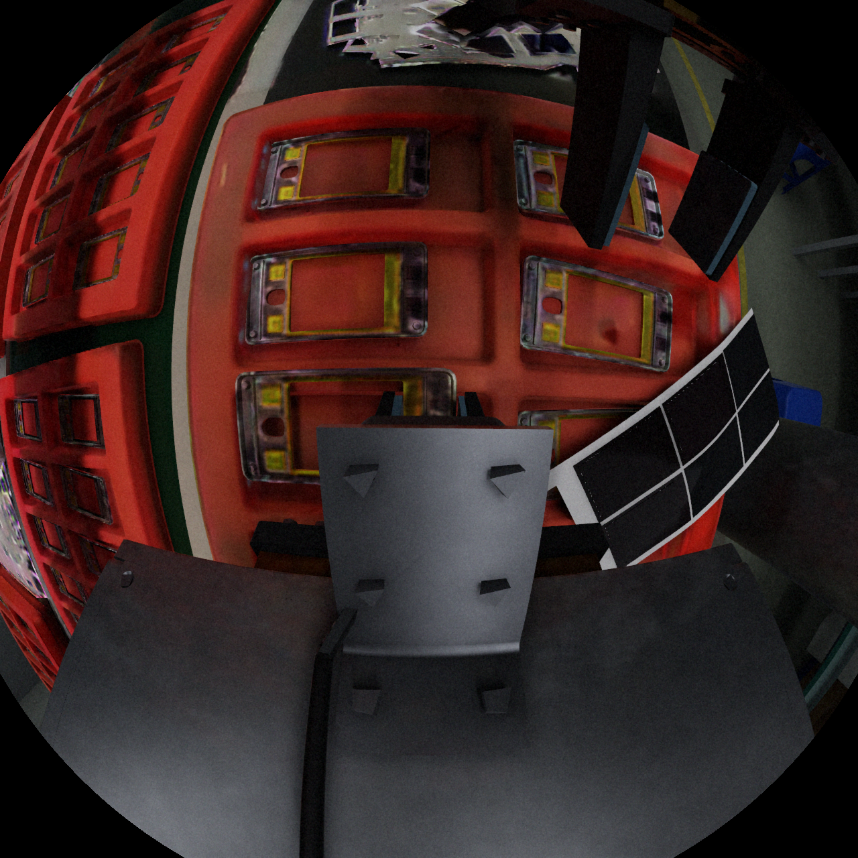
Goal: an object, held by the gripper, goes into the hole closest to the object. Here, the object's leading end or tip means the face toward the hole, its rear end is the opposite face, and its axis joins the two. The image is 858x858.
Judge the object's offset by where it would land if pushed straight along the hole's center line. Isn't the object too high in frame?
Yes

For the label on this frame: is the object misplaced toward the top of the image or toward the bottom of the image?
Top

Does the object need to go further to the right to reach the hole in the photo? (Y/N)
Y

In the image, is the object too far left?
Yes

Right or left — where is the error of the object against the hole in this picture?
Left
